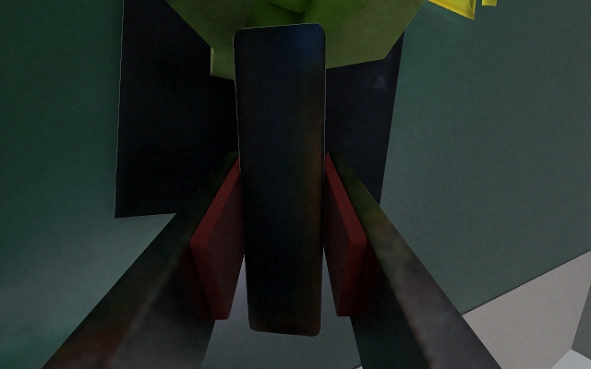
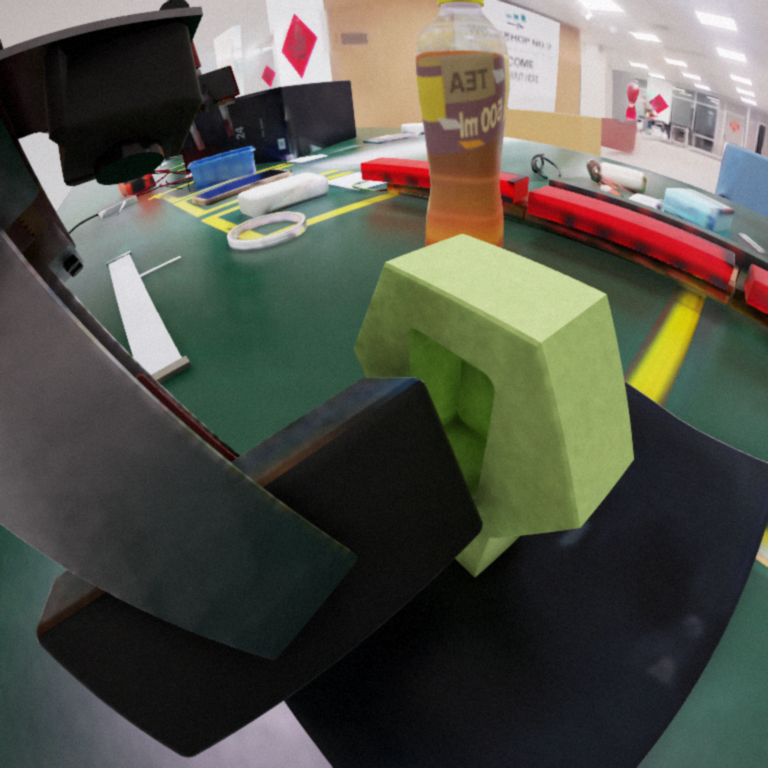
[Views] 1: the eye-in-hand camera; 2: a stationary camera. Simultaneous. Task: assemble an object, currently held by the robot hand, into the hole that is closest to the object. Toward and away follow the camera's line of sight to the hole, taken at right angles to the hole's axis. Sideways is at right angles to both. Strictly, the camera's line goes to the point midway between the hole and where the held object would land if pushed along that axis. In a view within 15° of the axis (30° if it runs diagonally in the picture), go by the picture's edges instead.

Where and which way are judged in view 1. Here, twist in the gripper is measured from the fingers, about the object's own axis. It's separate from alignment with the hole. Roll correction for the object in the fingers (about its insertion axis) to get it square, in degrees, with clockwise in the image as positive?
8°
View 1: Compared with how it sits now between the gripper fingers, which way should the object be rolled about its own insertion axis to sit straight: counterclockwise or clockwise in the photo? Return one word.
clockwise
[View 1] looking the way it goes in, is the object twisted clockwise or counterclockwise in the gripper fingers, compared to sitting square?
counterclockwise
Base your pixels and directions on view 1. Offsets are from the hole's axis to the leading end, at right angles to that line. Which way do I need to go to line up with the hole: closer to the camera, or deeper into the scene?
Closer to the camera.
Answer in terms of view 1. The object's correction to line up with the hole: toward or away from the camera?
Toward
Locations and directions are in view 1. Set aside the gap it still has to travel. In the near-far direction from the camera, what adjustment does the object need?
Move it nearer the camera.
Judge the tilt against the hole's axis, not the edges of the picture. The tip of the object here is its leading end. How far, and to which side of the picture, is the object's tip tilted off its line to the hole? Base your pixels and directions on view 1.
5° to the left
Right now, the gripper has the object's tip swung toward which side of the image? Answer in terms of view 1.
Left
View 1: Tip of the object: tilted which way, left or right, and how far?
5° to the left
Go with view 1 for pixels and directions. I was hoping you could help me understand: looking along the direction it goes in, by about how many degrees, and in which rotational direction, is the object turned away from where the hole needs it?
31° counterclockwise
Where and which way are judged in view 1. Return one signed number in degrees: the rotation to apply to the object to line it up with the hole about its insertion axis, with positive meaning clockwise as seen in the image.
31
